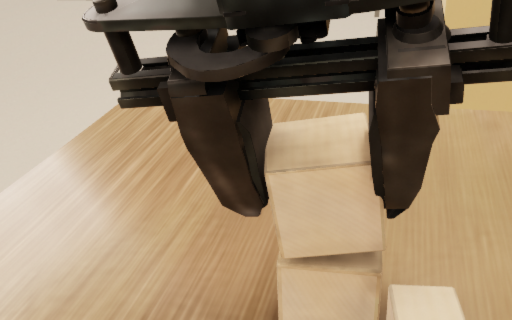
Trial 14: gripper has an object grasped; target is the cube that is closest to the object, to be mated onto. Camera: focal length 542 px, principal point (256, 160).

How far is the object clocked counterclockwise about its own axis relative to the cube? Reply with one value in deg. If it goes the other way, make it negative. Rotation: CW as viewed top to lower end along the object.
+8.1
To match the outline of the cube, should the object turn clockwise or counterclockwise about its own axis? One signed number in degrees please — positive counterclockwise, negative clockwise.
-8.1
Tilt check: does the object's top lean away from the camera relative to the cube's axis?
no
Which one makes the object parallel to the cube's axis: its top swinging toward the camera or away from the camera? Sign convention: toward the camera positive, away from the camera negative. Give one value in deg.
-4.1
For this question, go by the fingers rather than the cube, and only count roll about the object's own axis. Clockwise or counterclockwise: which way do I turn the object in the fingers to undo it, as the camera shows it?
clockwise
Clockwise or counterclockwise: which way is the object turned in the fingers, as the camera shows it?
counterclockwise
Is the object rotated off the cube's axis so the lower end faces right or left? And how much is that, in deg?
6.1° right
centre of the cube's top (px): (331, 238)
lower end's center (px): (328, 223)
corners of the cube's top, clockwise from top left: (287, 210), (381, 216), (383, 273), (274, 264)
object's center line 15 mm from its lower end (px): (323, 184)
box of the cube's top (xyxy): [274, 210, 383, 273]
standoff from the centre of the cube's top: 5 mm
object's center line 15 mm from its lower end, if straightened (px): (329, 182)
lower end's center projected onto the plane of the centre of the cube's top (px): (328, 238)
